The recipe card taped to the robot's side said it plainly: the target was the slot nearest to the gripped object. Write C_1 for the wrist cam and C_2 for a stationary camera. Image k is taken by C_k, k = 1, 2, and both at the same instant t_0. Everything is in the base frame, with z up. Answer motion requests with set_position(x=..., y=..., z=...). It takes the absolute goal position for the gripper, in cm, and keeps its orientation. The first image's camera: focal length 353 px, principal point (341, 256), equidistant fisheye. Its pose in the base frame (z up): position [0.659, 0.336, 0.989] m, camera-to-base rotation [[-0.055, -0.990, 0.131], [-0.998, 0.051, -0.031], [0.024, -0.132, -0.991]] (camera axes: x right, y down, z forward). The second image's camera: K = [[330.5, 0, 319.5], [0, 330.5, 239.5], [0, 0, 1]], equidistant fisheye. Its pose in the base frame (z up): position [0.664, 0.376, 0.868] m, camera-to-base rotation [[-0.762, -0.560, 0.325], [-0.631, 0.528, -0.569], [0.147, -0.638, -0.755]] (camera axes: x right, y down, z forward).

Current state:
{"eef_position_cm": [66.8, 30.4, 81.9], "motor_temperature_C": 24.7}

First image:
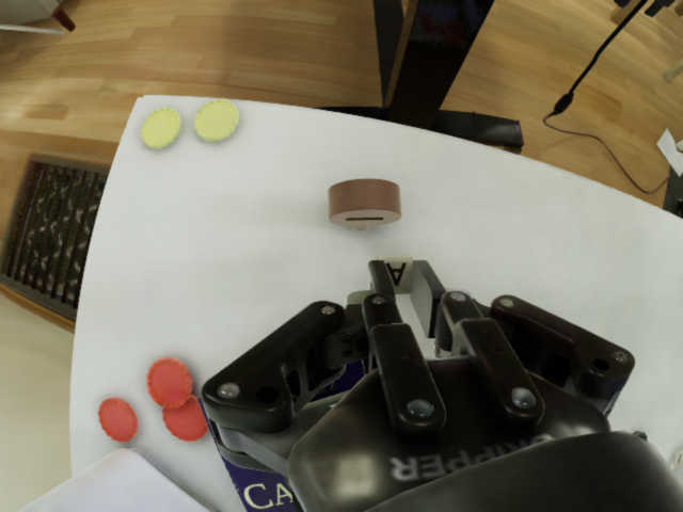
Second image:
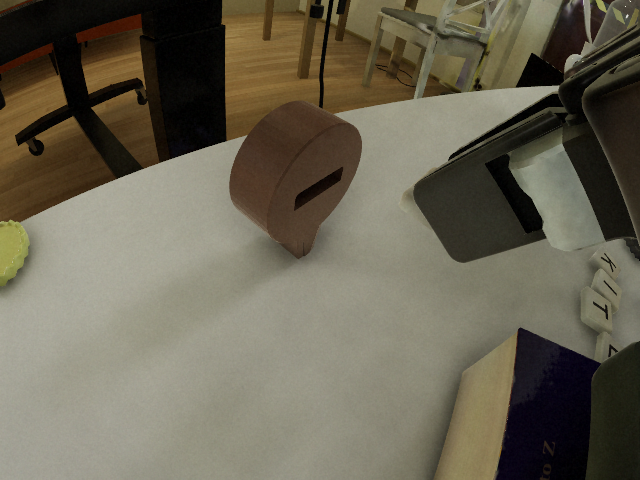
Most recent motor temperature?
24.7 C
